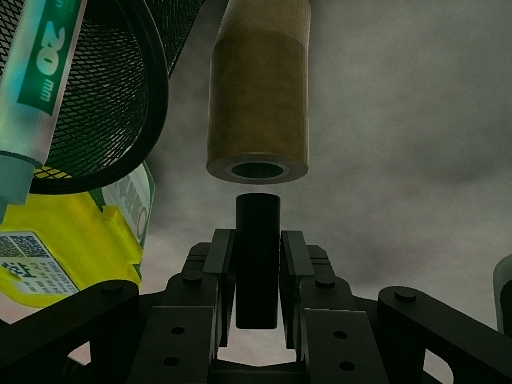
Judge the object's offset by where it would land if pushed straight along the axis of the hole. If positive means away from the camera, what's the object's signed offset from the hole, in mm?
+9.7 mm

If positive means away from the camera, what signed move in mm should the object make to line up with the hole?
-9.7 mm
